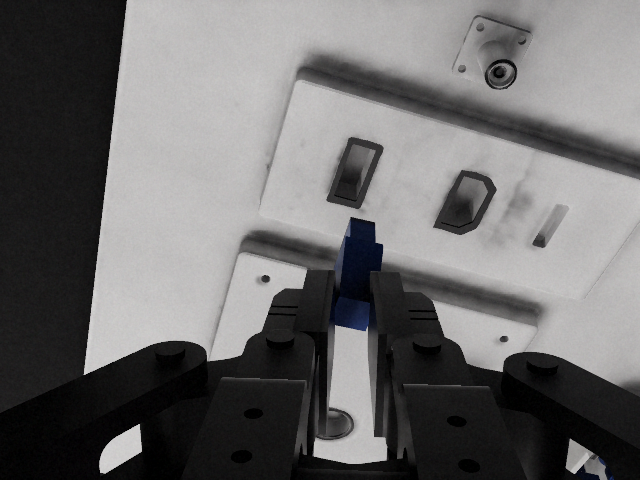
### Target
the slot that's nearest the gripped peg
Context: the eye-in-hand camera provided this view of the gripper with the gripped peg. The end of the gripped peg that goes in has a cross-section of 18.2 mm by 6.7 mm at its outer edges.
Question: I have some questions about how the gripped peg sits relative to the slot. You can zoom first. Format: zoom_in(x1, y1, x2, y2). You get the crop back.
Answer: zoom_in(200, 100, 450, 350)
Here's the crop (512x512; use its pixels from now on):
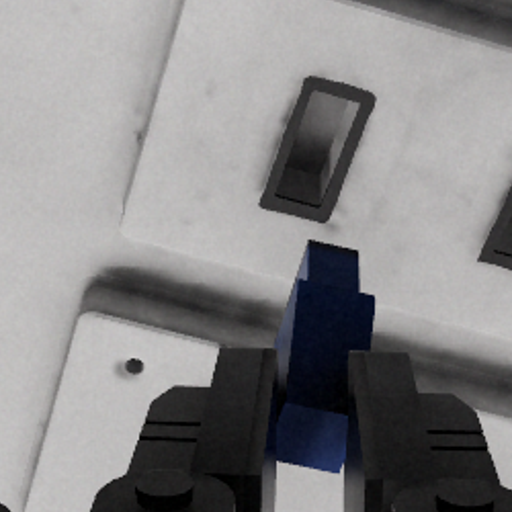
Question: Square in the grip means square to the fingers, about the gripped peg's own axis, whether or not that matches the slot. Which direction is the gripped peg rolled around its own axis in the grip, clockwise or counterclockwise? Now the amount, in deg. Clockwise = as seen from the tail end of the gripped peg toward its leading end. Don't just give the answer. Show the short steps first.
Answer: Across its leading end, its midline runs from [290, 292] to [339, 303]
Square in the fingers, that would run from [289, 297] to [340, 298]
So it's rolled about 14° clockwise
Answer: Clockwise, 14°
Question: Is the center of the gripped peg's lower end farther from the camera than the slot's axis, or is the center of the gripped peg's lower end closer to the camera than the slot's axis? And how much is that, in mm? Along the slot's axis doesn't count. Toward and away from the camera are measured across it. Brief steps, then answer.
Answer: Leading end at [315, 298], slot at [316, 151]
Gap along the axis ≈ 32.9 mm
Pushed straight in, it lands at [315, 168]
Its miss has a component of 17.2 px farther from the camera
Scale that way ≈ 5.74 px/mm
Offset = 17.2 / 5.74 = 3.0 mm
Answer: Farther, 3.0 mm
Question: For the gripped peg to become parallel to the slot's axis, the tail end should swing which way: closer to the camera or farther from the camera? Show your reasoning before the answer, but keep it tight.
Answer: Leading end at [315, 298]
20 mm back along its center line: [313, 403]
If it were straight, that would be at [314, 398]
The difference has a component of 5.7 px farther from the camera
At about 6.33 px/mm, that's 5.7 / 6.33 = 0.9 mm
Its tail end leans asin(0.9 / 20) = 3° that way, so its leading end points closer to the camera
Answer: Closer
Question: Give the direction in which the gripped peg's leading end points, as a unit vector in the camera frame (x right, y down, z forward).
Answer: [0.05, -0.63, 0.78]
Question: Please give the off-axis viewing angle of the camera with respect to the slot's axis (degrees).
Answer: 30°
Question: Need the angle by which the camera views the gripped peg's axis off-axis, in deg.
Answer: 39°
